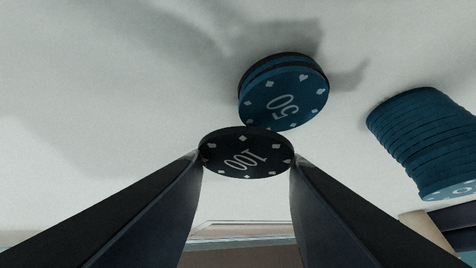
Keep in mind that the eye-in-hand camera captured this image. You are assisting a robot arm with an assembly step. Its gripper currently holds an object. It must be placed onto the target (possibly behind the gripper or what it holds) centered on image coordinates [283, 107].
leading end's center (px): (245, 153)
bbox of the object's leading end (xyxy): [198, 125, 294, 173]
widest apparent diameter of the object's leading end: 96 px
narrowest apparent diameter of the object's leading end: 47 px
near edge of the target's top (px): (280, 72)
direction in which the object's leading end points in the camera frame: [0.06, -0.83, 0.56]
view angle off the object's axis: 61.2°
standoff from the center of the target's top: 17.0 mm
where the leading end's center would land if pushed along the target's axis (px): (240, 120)
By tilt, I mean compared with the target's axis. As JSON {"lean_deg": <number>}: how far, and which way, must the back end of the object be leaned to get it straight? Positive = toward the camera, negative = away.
{"lean_deg": -2.5}
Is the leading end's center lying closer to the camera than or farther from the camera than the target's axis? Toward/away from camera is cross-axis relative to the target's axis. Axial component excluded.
farther
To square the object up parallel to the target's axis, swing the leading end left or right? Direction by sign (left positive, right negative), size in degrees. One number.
9.9
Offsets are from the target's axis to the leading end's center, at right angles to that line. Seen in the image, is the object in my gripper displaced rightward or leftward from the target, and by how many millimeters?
Leftward, 19.6 mm
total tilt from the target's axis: 10.2°
